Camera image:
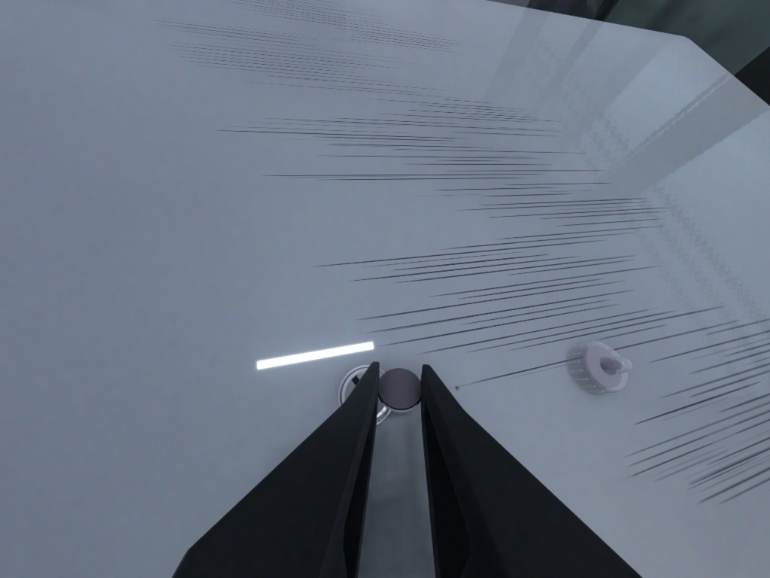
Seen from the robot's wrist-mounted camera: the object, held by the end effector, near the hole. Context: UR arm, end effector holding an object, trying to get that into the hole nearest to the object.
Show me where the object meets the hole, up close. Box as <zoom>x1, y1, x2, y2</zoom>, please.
<zoom>320, 300, 490, 470</zoom>
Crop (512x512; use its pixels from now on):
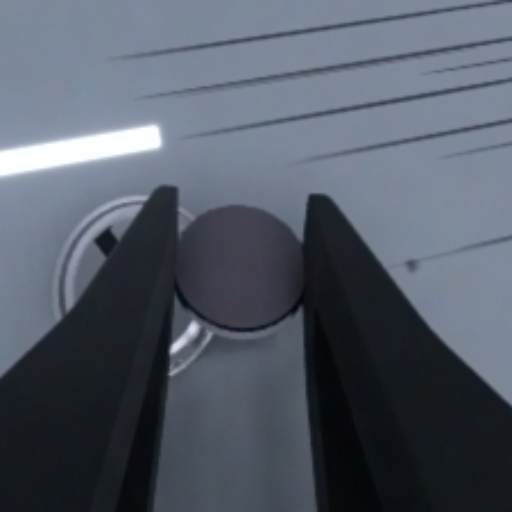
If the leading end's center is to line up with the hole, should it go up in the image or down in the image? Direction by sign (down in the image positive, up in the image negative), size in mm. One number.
2
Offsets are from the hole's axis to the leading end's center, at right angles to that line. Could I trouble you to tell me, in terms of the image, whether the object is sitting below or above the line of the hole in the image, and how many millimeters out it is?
Above, 2 mm
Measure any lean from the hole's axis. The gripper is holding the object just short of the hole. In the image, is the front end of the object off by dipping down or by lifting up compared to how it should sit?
down
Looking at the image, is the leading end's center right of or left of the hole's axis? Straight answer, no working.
right
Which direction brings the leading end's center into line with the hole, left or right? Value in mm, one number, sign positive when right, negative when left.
-13
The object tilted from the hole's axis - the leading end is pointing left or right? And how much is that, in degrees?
Can't tell exactly from this view: probably between 8 degrees left and 20 degrees right. A closer look or another angle would help.
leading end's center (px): [239, 274]
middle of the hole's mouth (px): [143, 285]
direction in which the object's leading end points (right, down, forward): [-0.01, 0.81, 0.59]
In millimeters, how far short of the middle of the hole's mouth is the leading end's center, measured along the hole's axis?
Can't tell exactly from nearly end-on: about 10 to 24 mm. A side view would help.
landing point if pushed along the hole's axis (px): [217, 274]
